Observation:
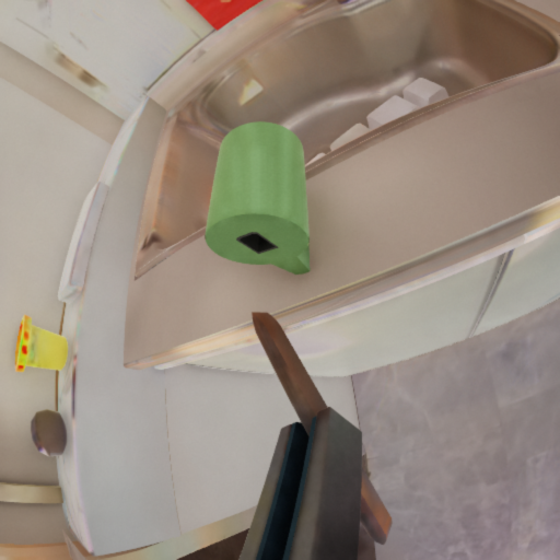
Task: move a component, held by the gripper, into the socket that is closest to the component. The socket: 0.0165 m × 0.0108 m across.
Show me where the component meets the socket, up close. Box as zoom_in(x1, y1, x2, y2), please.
zoom_in(110, 130, 370, 390)
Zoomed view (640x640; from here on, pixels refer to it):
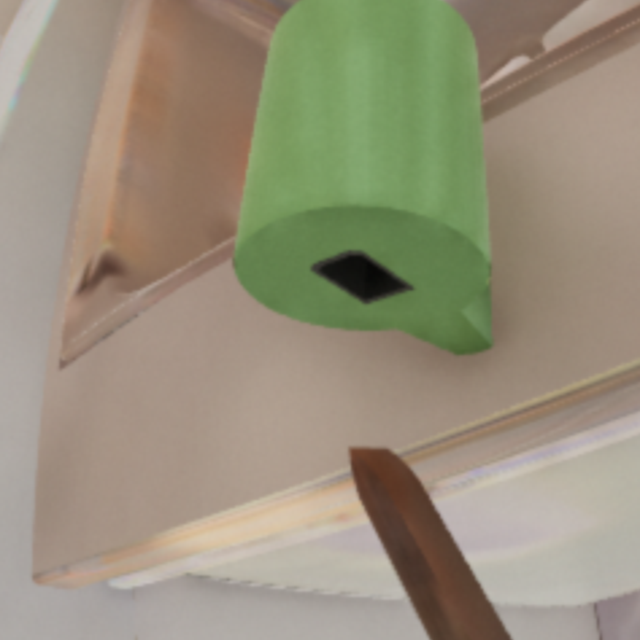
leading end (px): (367, 447)
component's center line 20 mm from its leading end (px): (423, 553)
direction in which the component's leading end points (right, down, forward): [-0.46, -0.81, 0.36]
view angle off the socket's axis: 60.9 degrees
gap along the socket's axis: 38.2 mm
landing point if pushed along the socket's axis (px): (373, 249)
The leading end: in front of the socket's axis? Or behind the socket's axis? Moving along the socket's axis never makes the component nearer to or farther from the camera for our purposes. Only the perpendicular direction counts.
in front
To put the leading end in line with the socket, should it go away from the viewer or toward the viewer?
away
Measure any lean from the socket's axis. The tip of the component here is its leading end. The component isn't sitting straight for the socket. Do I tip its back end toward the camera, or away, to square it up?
Away
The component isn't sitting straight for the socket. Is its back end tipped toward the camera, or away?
Toward
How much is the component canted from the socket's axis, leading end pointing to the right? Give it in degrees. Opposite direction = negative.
-27.1
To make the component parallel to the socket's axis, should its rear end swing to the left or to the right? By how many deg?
27.1 degrees left
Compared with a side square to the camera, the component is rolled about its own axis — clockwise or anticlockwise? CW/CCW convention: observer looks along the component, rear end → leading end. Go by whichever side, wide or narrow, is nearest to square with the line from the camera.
anticlockwise
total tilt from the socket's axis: 27.6 degrees
